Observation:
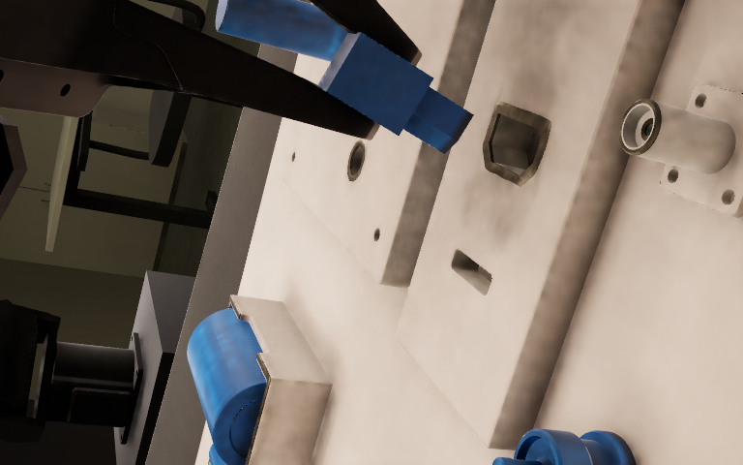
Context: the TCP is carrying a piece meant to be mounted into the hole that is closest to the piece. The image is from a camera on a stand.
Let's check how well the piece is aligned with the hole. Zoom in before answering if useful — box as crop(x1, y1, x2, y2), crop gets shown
crop(300, 0, 600, 300)
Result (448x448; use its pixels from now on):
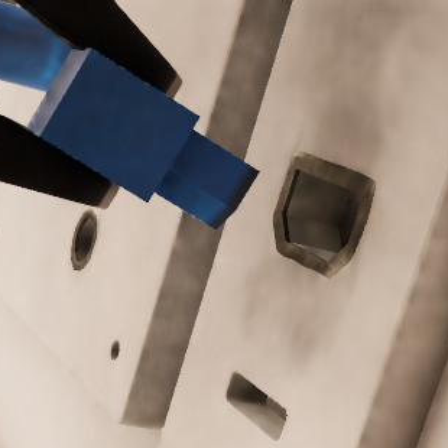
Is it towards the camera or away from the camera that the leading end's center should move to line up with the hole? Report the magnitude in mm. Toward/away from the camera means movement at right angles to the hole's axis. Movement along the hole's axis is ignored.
0 mm
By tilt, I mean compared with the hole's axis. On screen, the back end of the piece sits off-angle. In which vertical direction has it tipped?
Up
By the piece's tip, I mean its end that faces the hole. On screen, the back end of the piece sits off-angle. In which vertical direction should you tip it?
Down
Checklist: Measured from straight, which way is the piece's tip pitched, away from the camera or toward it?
The tip is pitched 12° toward the camera.
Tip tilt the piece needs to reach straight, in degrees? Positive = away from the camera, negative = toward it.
+12°
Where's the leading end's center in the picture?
[224, 195]
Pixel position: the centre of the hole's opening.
[316, 216]
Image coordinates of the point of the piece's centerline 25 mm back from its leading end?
[60, 92]
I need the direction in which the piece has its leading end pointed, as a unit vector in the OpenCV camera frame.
[0.84, 0.48, 0.23]
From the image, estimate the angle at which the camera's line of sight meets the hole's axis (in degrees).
59°
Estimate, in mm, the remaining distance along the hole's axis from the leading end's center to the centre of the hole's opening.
15 mm
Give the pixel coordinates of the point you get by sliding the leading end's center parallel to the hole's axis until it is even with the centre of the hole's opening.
[318, 217]
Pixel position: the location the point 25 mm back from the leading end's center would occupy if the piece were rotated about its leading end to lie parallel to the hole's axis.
[46, 151]
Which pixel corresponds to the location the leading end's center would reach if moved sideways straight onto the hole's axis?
[223, 193]
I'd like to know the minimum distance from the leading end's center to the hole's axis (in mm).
0 mm
